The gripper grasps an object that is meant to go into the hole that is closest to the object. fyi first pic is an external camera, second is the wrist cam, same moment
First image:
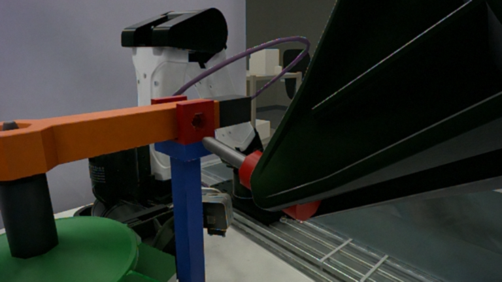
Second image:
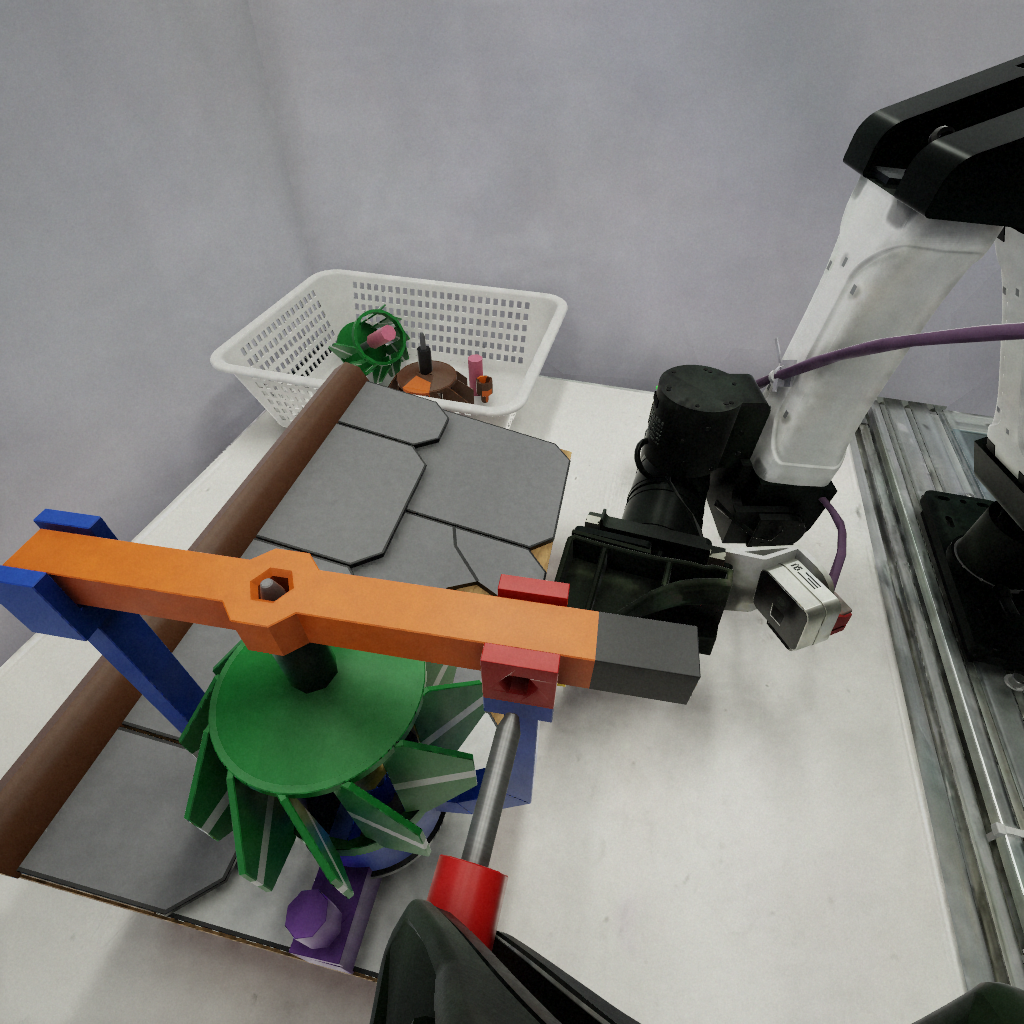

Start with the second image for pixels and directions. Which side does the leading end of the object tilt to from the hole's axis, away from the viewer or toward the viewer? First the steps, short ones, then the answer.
If it were straight, the object would be seen about 66° from end-on
It's seen about 75° from end-on
Its tail end leans 75 - 66 = 9° away from the viewer, so its leading end points toward the viewer
=> toward
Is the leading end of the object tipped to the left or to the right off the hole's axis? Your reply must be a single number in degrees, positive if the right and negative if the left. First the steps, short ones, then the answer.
Leading end at (512, 714)
30 mm back along its center line: (476, 854)
If it were straight, that would be at (486, 853)
The difference has a component of 9.9 px to the left
At about 4.79 px/mm, that's 9.9 / 4.79 = 2.1 mm
Its tail end leans asin(2.1 / 30) = 4° that way, so its leading end points to the right
=> 4
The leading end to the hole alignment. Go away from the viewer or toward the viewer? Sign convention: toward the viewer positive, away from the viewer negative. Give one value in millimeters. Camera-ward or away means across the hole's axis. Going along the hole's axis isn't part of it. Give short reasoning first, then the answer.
The second image: leading end at (512, 714), hole at (518, 685)
The first image: leading end at (204, 140), hole at (199, 121)
Let g be the gap along the axis, d the offset away from the second image's camera, and s the offset to the right in the second image
s ≈ 0.0 mm
In the second image it looks 6.8 mm out along the axis: 0.89 g + 0.45 d = 6.8
In the first image it looks 7.5 mm across the axis (down is positive): 0.97 d - 0.26 s = 7.5
Solving: g = 3.7 mm, d = 7.7 mm
=> 7.7
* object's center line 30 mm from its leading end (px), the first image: (249, 166)
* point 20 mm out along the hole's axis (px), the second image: (502, 772)
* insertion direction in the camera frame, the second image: [0.18, -0.70, 0.69]
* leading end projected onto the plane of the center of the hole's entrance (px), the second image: (515, 700)
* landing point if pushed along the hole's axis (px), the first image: (199, 138)
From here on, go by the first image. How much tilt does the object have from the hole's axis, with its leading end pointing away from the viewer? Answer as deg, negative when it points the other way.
1
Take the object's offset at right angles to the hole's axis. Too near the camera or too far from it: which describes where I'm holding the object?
Too far from it.
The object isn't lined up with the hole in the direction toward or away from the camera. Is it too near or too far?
Too far
